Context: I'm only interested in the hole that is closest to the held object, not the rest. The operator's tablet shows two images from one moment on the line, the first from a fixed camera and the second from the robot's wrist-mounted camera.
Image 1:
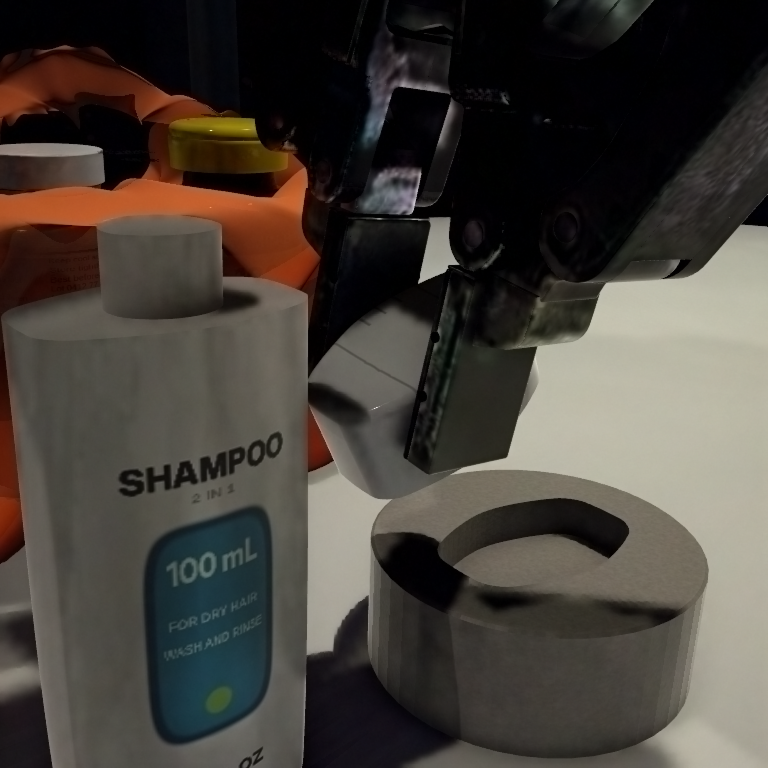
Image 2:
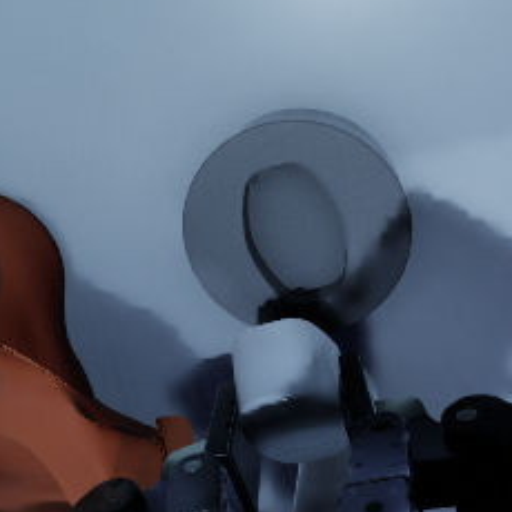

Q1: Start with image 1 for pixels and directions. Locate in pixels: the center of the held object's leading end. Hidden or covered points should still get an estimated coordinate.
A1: (439, 417)
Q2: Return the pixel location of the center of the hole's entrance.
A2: (535, 538)
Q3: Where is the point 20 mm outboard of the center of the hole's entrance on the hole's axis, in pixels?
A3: (543, 459)
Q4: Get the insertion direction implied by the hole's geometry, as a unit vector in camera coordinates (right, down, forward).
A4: [-0.03, 0.94, 0.34]
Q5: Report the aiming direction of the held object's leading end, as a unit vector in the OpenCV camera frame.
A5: [0.27, 0.72, 0.64]
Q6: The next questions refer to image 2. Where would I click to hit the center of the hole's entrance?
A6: (295, 236)
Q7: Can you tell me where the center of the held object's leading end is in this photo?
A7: (288, 365)
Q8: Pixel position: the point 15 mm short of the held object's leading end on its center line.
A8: (296, 411)
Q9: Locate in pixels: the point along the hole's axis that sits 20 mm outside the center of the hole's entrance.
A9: (289, 260)
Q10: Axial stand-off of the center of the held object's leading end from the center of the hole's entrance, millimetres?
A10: 34.0 mm
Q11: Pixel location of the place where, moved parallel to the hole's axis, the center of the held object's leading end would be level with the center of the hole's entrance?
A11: (298, 310)
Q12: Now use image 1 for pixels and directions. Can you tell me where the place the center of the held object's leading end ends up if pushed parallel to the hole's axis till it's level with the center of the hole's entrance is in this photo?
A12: (431, 561)
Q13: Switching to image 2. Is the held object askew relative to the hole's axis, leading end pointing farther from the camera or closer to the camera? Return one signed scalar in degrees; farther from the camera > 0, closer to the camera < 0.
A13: -22
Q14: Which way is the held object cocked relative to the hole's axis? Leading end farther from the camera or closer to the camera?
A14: closer
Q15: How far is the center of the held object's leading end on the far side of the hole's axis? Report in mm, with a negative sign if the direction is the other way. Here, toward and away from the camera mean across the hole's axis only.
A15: 26.6
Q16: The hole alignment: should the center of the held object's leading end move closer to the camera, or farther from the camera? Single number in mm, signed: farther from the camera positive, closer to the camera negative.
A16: -26.6
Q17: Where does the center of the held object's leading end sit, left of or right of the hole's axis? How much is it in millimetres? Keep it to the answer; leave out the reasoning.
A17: 5.9 mm right
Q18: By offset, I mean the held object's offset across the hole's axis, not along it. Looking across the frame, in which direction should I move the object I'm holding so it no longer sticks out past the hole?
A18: To the left.
